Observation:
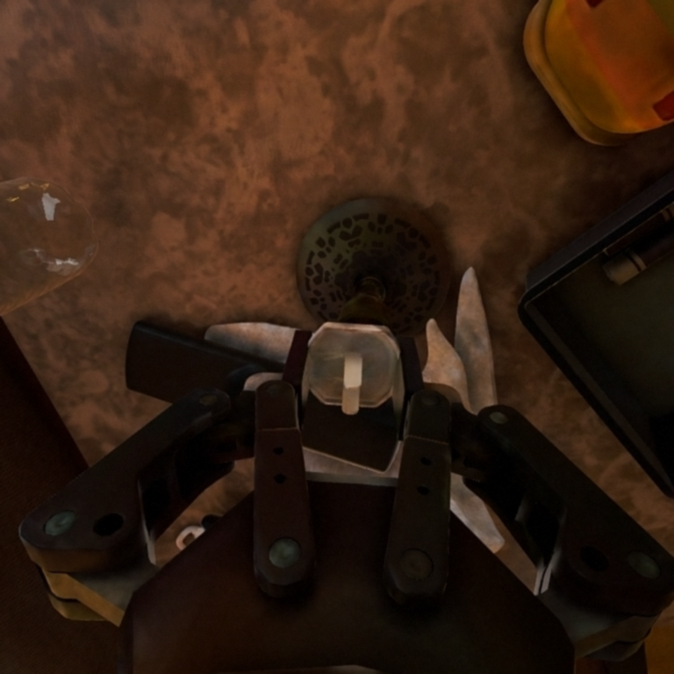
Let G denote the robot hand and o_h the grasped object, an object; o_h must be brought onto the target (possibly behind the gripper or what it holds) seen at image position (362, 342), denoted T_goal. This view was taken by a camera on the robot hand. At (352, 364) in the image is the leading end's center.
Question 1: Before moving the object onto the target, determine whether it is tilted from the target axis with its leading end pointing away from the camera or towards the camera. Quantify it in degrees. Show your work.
If it were straight, the object would be seen about 31° from end-on
It's seen about 43° from end-on
Its back end leans 43 - 31 = 12° away from the camera, so its leading end points towards the camera
Final answer: 12° towards
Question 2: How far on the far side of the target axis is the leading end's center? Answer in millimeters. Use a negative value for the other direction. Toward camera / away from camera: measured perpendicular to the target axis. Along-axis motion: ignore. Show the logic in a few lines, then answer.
Leading end at (352, 364), target at (362, 342)
Gap along the axis ≈ 31.1 mm
Pushed straight on, it lands at (359, 328)
Its miss has a component of 12.6 px towards the camera
Scale that way ≈ 2.0 px/mm
Offset = 12.6 / 2.0 = 6.3 mm
Final answer: -6.3
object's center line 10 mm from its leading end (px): (352, 383)
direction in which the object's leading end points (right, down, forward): [0.06, -0.63, 0.77]
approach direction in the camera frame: [0.12, -0.45, 0.88]
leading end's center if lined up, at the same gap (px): (356, 379)
